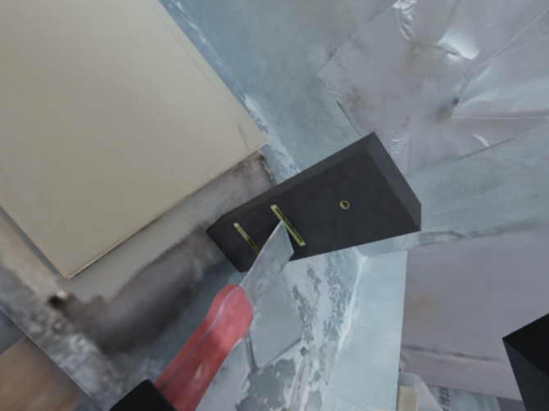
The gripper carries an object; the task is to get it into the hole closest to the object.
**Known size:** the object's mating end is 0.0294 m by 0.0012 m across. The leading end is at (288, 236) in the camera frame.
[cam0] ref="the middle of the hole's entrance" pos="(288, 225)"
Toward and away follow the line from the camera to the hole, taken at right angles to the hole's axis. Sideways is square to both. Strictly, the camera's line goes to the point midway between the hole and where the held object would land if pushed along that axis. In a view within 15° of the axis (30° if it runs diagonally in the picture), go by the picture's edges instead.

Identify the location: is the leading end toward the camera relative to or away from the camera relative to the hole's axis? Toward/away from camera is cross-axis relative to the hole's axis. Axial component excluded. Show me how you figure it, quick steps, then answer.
Leading end at (288, 236), hole at (288, 225)
Gap along the axis ≈ 5.5 mm
Pushed straight in, it lands at (291, 231)
Its miss has a component of 2.6 px away from the camera
Scale that way ≈ 0.9 px/mm
Offset = 2.6 / 0.9 = 2.9 mm
Answer: away
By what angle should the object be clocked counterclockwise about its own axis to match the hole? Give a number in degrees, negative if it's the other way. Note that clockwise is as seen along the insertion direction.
+22
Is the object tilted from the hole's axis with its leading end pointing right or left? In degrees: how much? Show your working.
Leading end at (288, 236)
50 mm back along its center line: (249, 292)
If it were straight, that would be at (250, 293)
The difference has a component of 1.3 px left
At about 1.77 px/mm, that's 1.3 / 1.77 = 0.7 mm
Its tail end leans asin(0.7 / 50) = 1° that way, so its leading end points right
Answer: right, 1°
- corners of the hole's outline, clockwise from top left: (272, 209), (277, 207), (303, 241), (298, 243)
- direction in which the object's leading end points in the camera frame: [0.46, -0.47, 0.75]
